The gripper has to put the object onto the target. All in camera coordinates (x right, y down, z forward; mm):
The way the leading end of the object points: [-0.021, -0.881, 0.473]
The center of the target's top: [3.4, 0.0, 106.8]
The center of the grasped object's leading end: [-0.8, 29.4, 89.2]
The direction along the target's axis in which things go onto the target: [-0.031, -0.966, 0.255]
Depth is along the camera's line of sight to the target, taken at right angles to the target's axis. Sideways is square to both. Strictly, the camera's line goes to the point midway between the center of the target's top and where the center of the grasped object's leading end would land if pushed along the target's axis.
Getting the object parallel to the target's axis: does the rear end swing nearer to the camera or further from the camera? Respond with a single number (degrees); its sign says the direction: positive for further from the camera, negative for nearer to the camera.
13
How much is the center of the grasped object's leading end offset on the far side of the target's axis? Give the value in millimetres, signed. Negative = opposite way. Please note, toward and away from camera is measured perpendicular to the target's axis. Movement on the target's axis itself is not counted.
-9.6
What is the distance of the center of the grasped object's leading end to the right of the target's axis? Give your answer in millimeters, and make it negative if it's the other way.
-5.0
